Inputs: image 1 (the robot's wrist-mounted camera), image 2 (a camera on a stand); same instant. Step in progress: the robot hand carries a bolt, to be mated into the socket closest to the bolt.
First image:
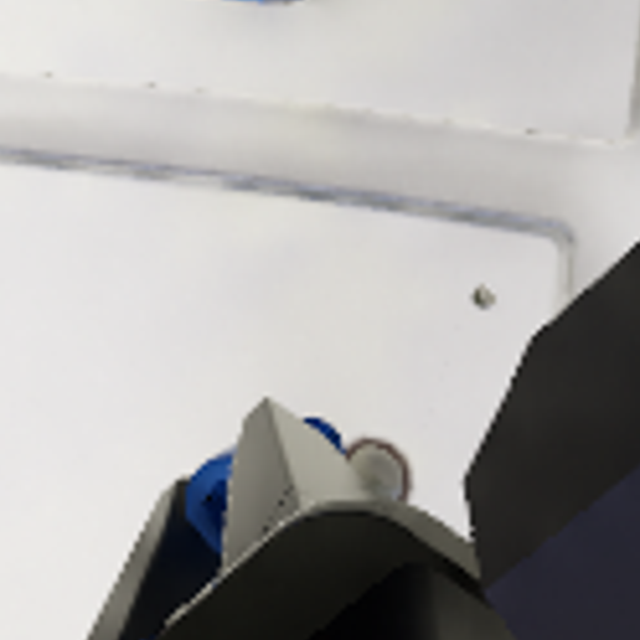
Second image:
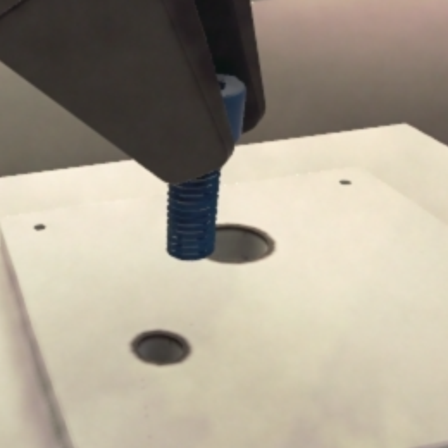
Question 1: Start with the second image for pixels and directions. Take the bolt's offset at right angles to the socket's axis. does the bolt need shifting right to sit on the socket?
no
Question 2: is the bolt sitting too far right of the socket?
yes
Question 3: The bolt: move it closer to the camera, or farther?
Farther
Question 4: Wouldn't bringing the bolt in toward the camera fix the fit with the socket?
No
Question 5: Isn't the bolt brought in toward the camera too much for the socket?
Yes
